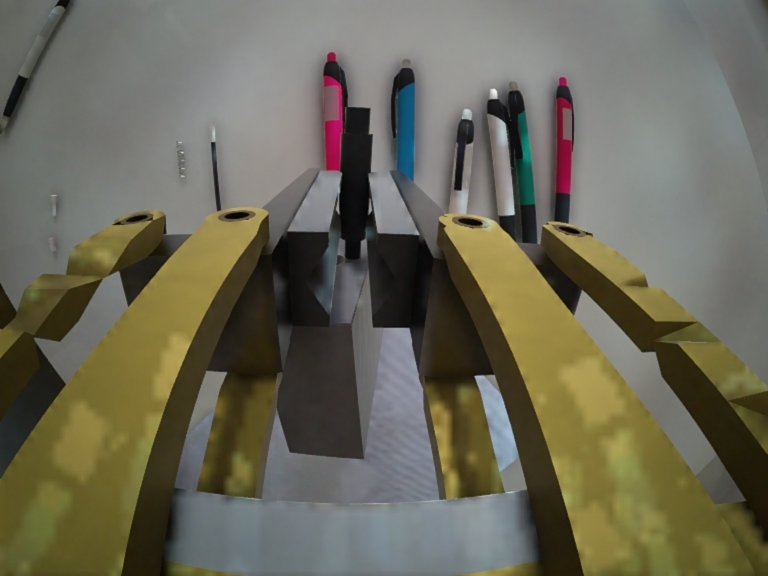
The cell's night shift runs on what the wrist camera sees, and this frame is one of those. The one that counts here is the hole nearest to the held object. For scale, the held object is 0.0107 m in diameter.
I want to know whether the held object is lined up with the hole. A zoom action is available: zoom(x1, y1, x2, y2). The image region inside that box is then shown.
zoom(270, 140, 440, 310)
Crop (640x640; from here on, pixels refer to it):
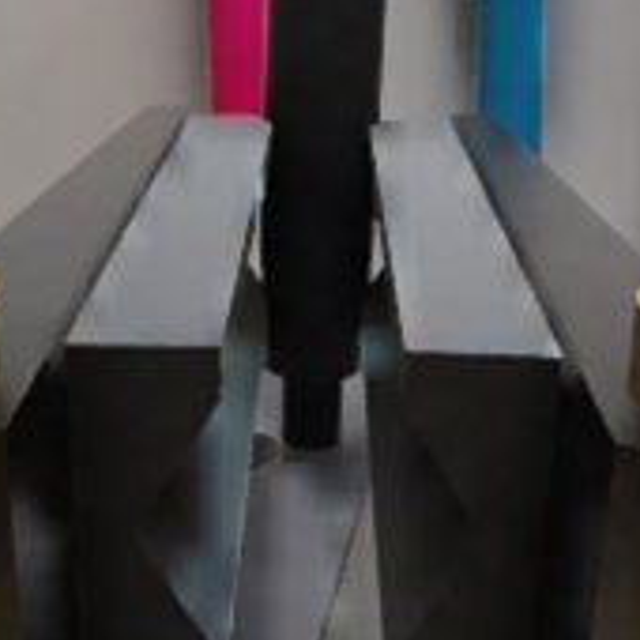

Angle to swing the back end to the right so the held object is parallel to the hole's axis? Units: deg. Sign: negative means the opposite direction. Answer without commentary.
-5

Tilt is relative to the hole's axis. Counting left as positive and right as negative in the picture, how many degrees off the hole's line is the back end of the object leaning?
-5°

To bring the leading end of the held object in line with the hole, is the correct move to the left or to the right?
left

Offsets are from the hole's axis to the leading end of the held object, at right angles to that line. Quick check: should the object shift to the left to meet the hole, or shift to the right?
It should shift to the left.
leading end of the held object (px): (311, 439)
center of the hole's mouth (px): (220, 453)
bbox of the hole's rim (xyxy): [158, 430, 282, 477]
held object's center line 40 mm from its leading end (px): (324, 29)
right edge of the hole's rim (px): (282, 448)
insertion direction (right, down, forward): [0.03, 0.90, 0.45]
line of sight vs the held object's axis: 68°
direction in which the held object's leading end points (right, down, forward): [-0.06, 0.89, 0.44]
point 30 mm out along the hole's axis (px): (196, 152)

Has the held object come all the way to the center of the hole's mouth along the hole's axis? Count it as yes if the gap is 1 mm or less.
yes
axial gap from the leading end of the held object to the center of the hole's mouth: 0.8 mm
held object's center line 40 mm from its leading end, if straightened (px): (288, 29)
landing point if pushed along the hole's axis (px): (311, 446)
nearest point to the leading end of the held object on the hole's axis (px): (219, 445)
